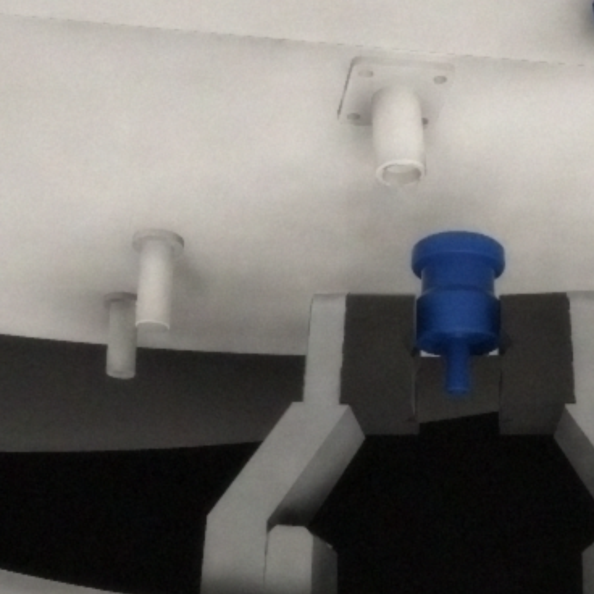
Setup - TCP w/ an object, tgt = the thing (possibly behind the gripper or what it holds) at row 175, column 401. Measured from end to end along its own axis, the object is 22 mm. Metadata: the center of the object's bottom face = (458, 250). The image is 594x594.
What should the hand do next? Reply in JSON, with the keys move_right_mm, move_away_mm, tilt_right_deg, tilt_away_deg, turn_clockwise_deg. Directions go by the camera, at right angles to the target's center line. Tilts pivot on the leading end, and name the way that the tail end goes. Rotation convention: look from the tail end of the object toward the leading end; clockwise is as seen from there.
{"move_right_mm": -7.6, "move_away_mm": -0.2, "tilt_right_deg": 6, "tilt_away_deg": 0, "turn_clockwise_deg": 0}
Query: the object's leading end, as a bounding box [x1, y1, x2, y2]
[411, 229, 504, 268]
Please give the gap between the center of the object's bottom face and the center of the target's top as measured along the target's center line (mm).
14
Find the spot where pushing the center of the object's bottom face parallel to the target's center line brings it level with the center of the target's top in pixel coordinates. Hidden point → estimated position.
(448, 171)
